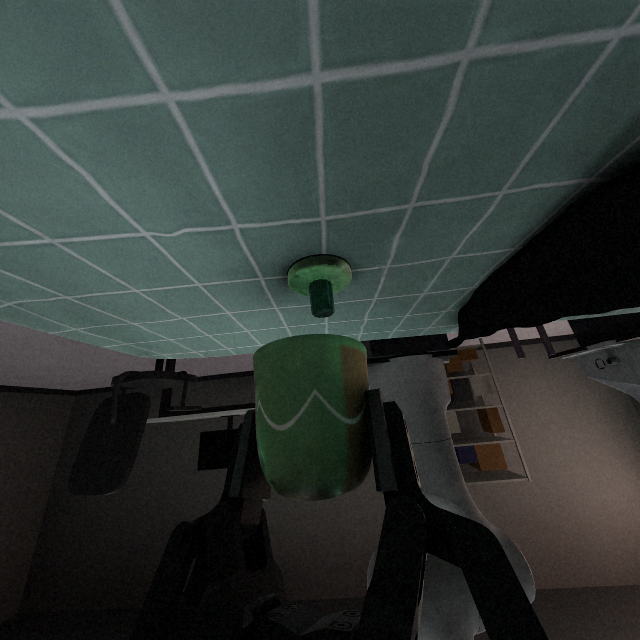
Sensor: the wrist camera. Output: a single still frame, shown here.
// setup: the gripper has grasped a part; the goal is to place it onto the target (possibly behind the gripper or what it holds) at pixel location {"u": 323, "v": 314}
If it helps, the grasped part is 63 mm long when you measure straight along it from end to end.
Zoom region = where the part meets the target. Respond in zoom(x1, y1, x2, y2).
zoom(220, 260, 410, 450)
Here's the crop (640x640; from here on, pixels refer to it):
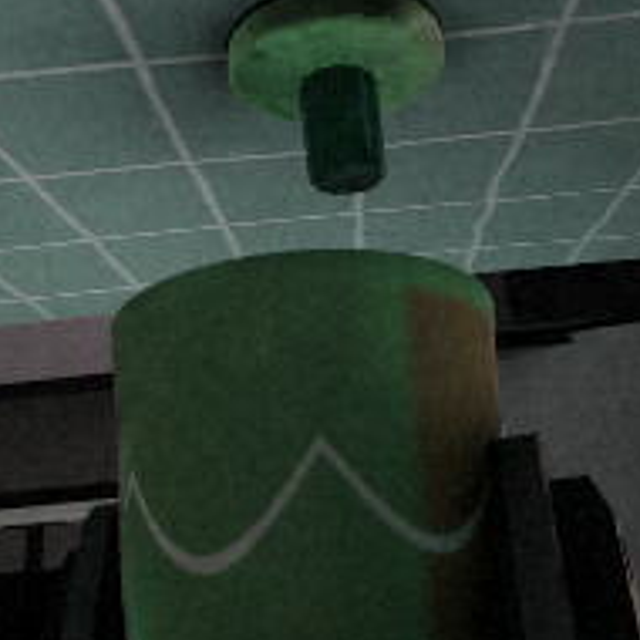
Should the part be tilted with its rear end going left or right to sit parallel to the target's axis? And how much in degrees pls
0°
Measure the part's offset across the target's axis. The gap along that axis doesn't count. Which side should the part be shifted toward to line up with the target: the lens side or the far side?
the lens side
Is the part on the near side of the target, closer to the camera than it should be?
No
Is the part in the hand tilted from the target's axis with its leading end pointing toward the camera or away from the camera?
Away
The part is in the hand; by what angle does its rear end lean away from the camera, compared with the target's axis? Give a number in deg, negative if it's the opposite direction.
-6
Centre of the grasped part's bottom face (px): (303, 322)
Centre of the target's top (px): (347, 183)
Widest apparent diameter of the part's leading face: 382 px
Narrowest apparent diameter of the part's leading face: 126 px
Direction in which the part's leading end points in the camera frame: [-0.09, -0.89, 0.45]
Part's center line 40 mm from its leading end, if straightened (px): (325, 595)
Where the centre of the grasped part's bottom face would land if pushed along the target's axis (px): (293, 194)
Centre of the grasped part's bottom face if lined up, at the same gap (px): (361, 313)
